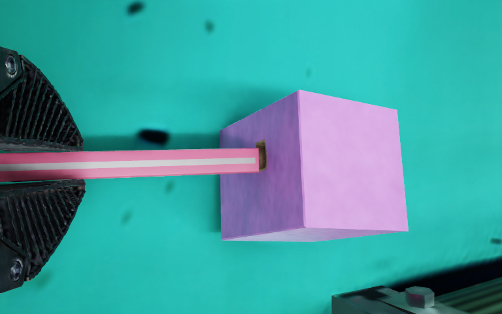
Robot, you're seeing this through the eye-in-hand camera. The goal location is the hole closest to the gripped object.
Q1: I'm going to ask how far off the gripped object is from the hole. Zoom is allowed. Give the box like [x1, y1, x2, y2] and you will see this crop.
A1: [170, 100, 310, 240]
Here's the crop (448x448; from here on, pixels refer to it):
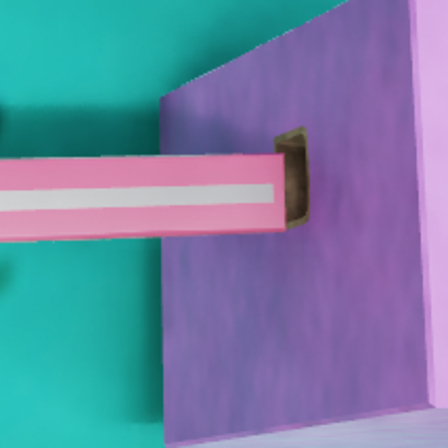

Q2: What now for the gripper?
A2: Tilt the gripped object's rear end 7.6 degrees up in the image and 10.0 degrees closer to the camera, pivoting on its leading end. Twist it 11.4 degrees counterclockwise, as seen from its rear end. Move the gripped object 2.1 mm up in the image and 4.8 mm farther from the camera. Then push it straight in.
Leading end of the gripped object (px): (278, 192)
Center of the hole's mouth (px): (291, 179)
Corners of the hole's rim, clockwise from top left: (276, 143), (305, 131), (308, 215), (278, 225)
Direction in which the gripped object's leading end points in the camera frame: [0.93, -0.03, 0.36]
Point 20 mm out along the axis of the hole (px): (163, 163)
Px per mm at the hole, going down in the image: 7.3
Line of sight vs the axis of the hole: 57.5 degrees
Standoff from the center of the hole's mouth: 4.9 mm
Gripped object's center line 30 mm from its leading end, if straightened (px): (73, 169)
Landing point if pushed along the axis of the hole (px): (309, 196)
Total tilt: 12.5 degrees
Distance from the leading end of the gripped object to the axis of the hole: 5.2 mm
